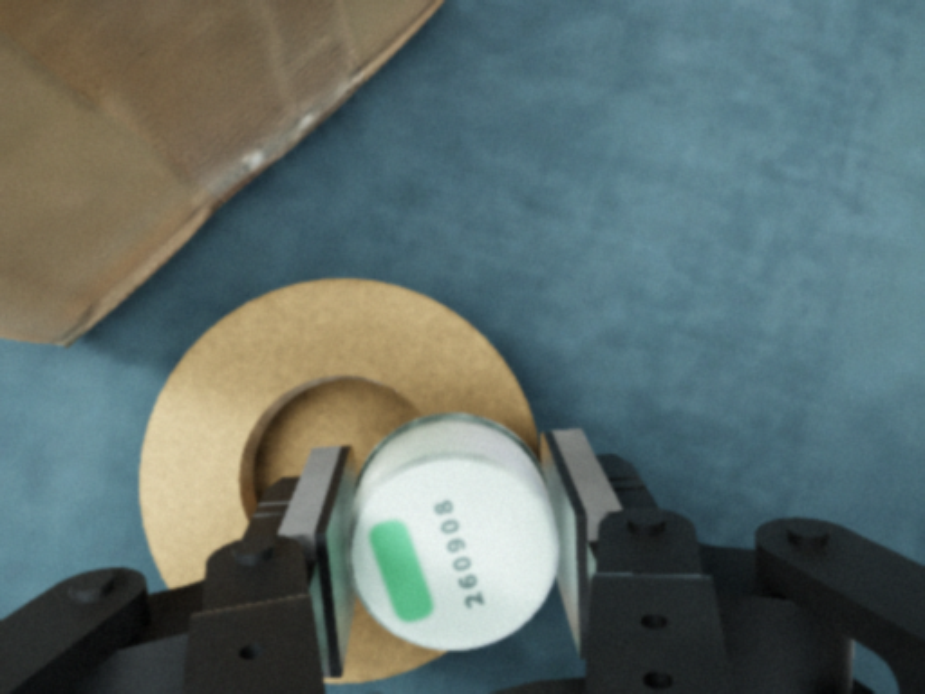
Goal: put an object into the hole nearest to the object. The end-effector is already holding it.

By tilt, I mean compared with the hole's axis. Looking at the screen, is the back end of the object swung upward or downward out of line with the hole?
downward

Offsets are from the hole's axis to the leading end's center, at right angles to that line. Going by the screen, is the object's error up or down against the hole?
The error is down on the screen.

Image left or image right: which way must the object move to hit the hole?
Image left
